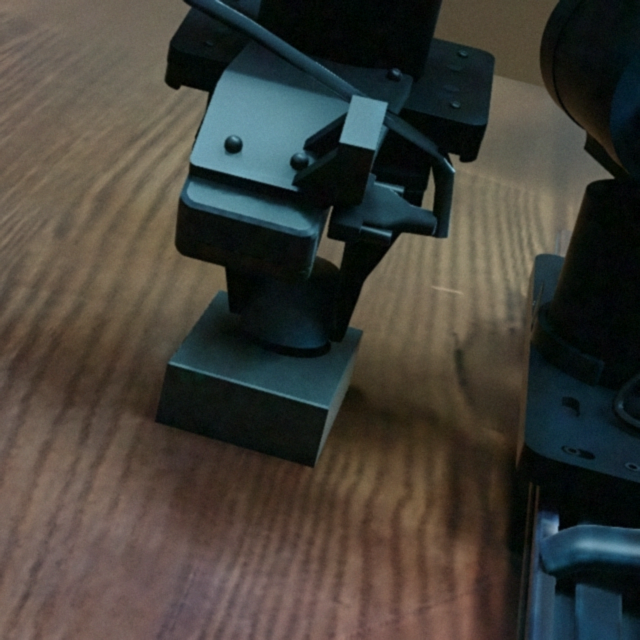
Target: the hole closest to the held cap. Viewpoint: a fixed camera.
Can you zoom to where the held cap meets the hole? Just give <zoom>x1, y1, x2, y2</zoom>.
<zoom>180, 250, 370, 440</zoom>
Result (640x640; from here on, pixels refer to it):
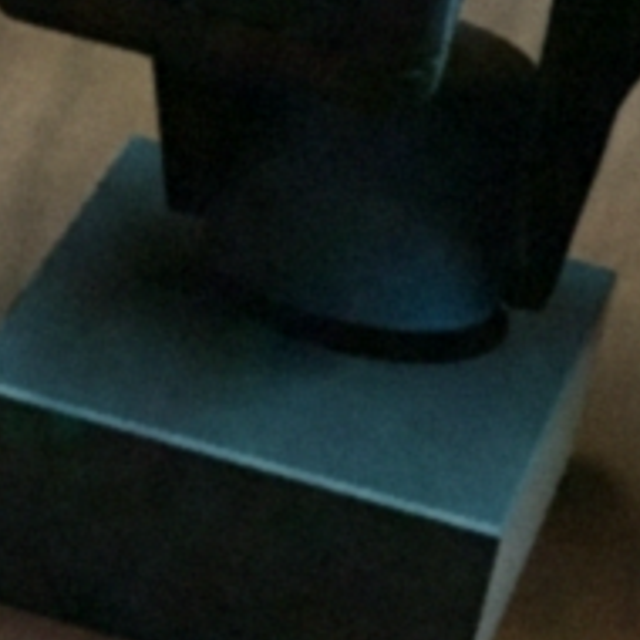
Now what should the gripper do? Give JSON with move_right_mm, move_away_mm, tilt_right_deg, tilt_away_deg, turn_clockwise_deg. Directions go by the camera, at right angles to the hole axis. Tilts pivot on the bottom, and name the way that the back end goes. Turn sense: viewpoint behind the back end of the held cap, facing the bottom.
{"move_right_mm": 1.8, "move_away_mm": 1.0, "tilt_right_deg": 0, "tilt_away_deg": -5, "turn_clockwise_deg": 0}
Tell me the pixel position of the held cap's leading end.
(344, 273)
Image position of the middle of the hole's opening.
(357, 293)
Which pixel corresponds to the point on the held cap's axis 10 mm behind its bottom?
(365, 184)
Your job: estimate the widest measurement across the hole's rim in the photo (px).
312
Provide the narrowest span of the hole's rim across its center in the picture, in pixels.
121
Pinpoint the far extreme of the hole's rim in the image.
(371, 236)
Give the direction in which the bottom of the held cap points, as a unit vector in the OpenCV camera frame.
[-0.22, 0.93, 0.29]
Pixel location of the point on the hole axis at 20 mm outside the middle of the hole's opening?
(399, 120)
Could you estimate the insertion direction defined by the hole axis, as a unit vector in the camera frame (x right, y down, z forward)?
[-0.22, 0.90, 0.37]
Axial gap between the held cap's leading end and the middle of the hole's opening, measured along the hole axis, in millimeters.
2.3 mm
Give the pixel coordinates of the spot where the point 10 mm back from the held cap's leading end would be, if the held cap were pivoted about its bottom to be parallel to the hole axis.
(365, 187)
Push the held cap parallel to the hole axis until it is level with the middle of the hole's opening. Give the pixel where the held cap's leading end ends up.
(340, 293)
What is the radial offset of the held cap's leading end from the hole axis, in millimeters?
2.1
